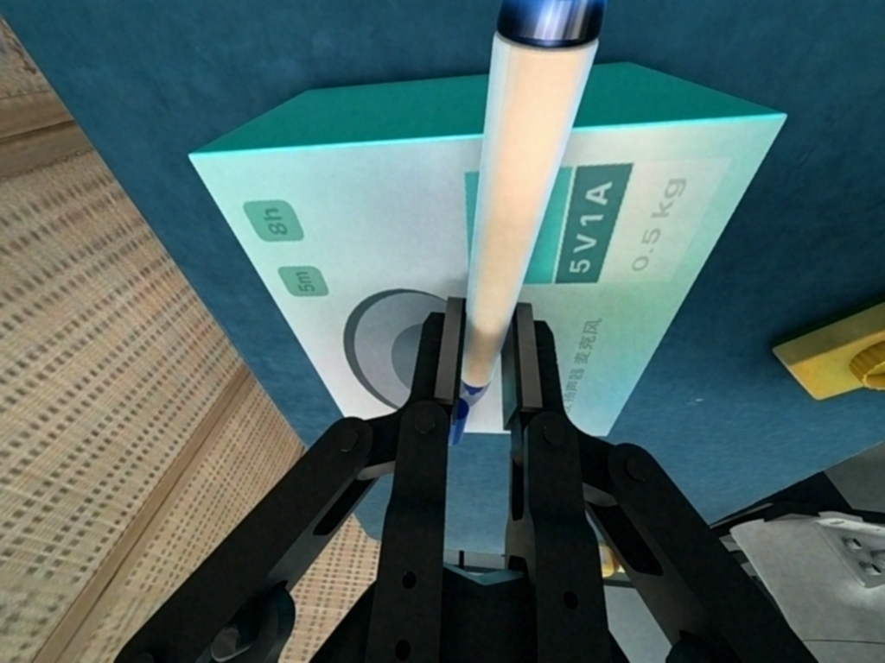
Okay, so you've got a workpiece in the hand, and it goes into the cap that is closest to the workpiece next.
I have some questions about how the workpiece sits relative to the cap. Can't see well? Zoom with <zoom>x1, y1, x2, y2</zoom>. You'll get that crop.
<zoom>410, 330, 510, 430</zoom>
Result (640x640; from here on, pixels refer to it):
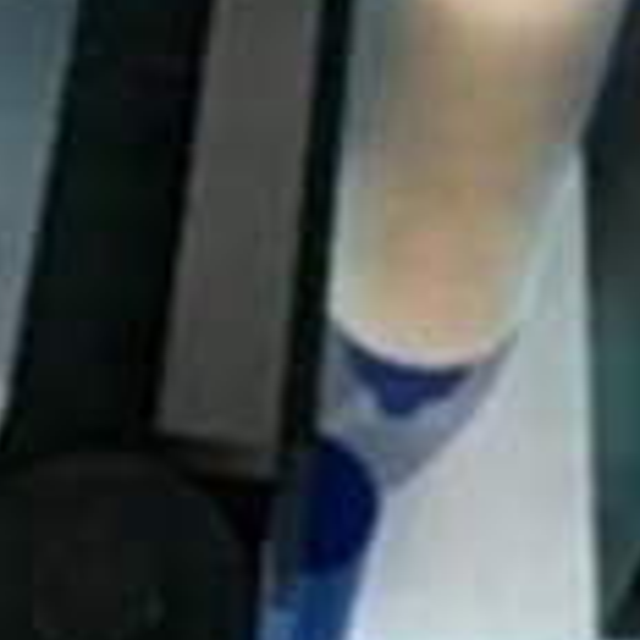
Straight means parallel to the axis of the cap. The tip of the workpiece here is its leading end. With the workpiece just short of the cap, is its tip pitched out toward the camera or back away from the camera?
Back away from the camera
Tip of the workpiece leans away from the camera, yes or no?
Yes
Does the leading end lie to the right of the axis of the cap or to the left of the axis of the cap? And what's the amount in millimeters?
right, 7 mm
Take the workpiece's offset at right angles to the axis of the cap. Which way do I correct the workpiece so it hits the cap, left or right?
left
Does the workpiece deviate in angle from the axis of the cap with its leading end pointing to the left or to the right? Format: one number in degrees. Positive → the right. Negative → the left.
+1
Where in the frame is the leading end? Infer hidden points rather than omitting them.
(398, 395)
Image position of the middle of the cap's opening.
(293, 499)
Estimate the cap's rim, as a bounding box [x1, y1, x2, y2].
[212, 430, 374, 572]
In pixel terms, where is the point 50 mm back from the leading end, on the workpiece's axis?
(470, 49)
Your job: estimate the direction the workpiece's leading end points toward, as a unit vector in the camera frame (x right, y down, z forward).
[0.00, 0.55, 0.83]
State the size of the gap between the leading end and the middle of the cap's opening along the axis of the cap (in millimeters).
13 mm
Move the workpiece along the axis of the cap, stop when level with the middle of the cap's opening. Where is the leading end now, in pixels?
(378, 486)
